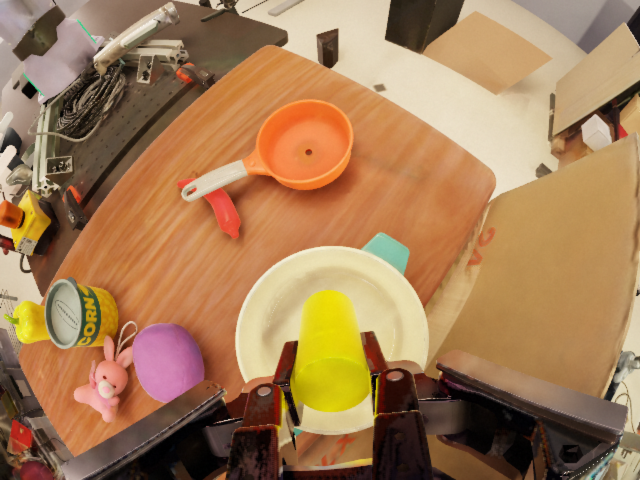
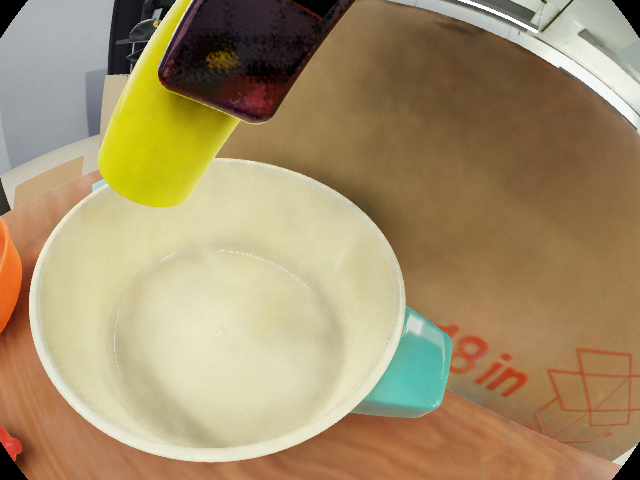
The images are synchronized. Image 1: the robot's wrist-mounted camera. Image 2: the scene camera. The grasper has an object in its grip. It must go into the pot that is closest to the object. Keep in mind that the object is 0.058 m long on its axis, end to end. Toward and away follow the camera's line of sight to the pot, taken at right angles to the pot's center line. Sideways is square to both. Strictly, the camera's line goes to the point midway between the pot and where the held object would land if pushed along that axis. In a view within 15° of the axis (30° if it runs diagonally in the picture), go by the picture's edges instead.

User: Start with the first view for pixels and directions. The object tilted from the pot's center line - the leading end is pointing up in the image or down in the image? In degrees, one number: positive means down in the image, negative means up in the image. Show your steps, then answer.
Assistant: Leading end at (328, 314)
50 mm back along its center line: (331, 373)
If it were straight, that would be at (327, 313)
The difference has a component of 62.0 px down in the image
At about 2.55 px/mm, that's 62.0 / 2.55 = 24.3 mm
Its back end leans asin(24.3 / 50) = 29° that way, so its leading end points up in the image
Answer: -29
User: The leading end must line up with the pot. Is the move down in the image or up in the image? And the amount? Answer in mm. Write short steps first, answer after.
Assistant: Leading end at (328, 314), pot at (332, 343)
Gap along the axis ≈ 21.3 mm
Pushed straight in, it lands at (328, 314)
Its miss has a component of 29.2 px up in the image
Scale that way ≈ 1.59 px/mm
Offset = 29.2 / 1.59 = 18.4 mm
Answer: Down, 18.4 mm
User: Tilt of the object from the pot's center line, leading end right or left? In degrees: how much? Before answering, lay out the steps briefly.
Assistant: Leading end at (328, 314)
50 mm back along its center line: (331, 373)
If it were straight, that would be at (327, 313)
The difference has a component of 4.0 px right
At about 2.62 px/mm, that's 4.0 / 2.62 = 1.5 mm
Its back end leans asin(1.5 / 50) = 2° that way, so its leading end points left
Answer: Left, 2°
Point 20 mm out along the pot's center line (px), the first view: (332, 346)
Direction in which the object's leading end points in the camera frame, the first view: [0.00, -0.24, 0.97]
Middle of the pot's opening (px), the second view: (211, 234)
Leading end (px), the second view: (146, 169)
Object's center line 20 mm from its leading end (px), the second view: (179, 106)
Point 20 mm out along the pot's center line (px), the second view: (211, 175)
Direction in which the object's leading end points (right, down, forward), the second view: [-0.66, 0.64, 0.39]
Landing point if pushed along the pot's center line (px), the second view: (156, 232)
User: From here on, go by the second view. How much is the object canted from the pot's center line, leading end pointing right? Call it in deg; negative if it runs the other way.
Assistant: -27
